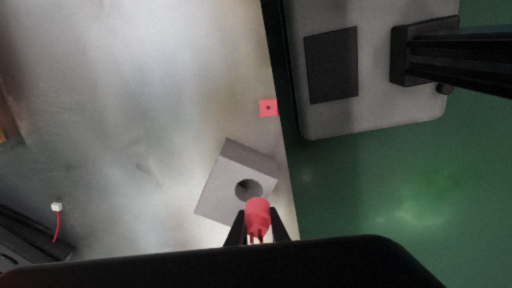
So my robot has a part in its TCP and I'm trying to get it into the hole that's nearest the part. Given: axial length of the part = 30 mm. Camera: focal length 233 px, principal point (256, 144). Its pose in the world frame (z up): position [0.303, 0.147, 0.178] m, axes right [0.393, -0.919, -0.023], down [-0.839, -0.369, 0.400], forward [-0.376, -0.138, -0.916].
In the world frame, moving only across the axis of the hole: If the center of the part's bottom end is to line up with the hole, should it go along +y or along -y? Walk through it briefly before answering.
Move right ≈ -6.9 mm, along [0.34, -0.94, 0.00]
Move farther from the camera ≈ 3.8 mm, along [-0.94, -0.34, 0.00]
y: -6.9 × -0.94 + 3.8 × -0.34 = 5.2 mm
=> +y

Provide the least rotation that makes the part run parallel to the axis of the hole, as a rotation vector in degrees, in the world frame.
[-3, 3, 0]

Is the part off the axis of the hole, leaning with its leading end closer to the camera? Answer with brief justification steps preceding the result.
If it were straight, the part would be seen about 38° from end-on
It's seen about 42° from end-on
Its back end leans 42 - 38 = 4° farther from the camera, so its leading end points closer to the camera
=> yes

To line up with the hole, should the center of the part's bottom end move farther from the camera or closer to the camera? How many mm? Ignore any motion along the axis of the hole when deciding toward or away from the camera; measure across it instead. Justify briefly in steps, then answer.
Leading end at (257, 206), hole at (248, 191)
Gap along the axis ≈ 22.1 mm
Pushed straight in, it lands at (258, 187)
Its miss has a component of 4.2 px closer to the camera
Scale that way ≈ 1.11 px/mm
Offset = 4.2 / 1.11 = 3.8 mm
=> farther, 3.8 mm
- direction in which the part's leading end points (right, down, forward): [-0.01, -0.46, 0.89]
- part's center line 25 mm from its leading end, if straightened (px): (256, 234)
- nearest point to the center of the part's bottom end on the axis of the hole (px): (247, 210)
